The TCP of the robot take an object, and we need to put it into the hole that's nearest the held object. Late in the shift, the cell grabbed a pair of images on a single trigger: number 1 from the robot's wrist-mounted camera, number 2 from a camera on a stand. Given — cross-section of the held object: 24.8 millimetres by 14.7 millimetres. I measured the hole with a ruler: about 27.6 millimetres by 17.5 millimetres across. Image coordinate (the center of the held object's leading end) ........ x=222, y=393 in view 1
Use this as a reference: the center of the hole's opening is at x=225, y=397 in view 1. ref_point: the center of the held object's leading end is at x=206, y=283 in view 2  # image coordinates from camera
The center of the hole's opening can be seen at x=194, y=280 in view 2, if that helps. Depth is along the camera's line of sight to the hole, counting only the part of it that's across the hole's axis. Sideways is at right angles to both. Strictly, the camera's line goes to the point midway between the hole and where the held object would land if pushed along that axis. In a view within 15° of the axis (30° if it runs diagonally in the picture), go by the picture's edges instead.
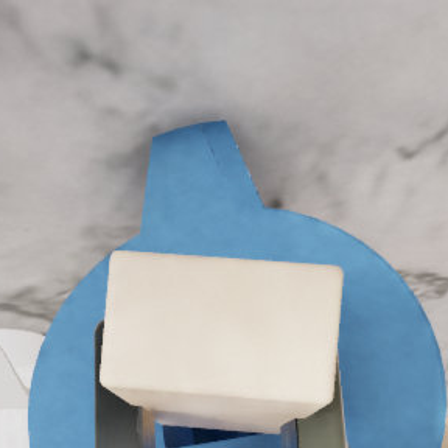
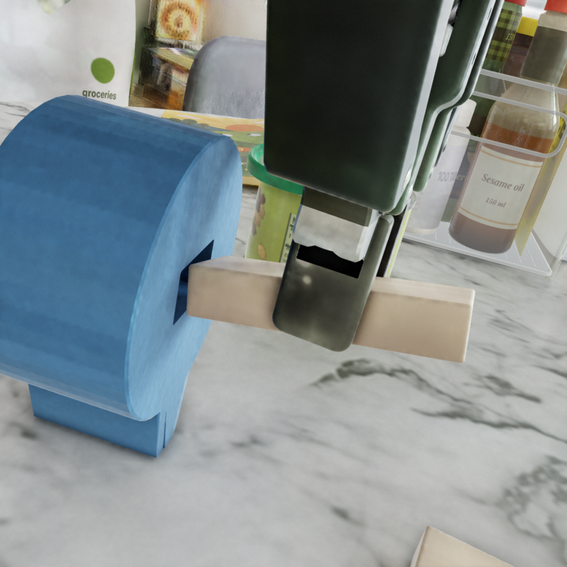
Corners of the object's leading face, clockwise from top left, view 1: x=164, y=351, x=288, y=361, x=282, y=434, x=157, y=424
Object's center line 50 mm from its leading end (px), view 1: x=221, y=358
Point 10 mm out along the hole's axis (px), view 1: x=218, y=383
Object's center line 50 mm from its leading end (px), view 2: x=372, y=309
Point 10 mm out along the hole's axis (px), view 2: x=226, y=289
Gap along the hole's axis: 0.4 cm
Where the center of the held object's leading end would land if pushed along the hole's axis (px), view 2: x=194, y=280
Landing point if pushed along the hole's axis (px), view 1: x=225, y=398
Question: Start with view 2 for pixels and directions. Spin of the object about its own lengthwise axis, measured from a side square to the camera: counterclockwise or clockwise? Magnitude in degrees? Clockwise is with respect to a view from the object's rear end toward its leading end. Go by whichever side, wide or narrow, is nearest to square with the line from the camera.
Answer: Counterclockwise, 12.6°
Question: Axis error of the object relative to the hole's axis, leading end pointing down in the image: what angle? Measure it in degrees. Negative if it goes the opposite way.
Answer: 7.5
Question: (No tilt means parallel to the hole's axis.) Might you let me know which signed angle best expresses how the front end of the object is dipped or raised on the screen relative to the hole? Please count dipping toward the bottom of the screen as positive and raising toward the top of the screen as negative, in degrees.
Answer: +7.5°
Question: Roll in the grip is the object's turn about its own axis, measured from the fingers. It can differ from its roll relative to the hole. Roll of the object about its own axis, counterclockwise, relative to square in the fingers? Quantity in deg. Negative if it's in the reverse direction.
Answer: -7.4
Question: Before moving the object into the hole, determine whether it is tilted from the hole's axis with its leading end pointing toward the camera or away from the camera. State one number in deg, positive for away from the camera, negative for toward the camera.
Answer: 11.7
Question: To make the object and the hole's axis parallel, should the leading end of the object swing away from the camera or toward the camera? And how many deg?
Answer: Toward, 11.7°
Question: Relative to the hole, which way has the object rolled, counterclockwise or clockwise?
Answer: Clockwise
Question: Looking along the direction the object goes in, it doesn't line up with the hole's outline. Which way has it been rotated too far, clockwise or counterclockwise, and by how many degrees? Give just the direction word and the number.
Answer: clockwise 13.2
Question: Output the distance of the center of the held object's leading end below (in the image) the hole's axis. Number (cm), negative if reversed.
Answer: 0.0
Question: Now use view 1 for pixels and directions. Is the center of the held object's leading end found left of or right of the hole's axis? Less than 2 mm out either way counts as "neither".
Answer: neither
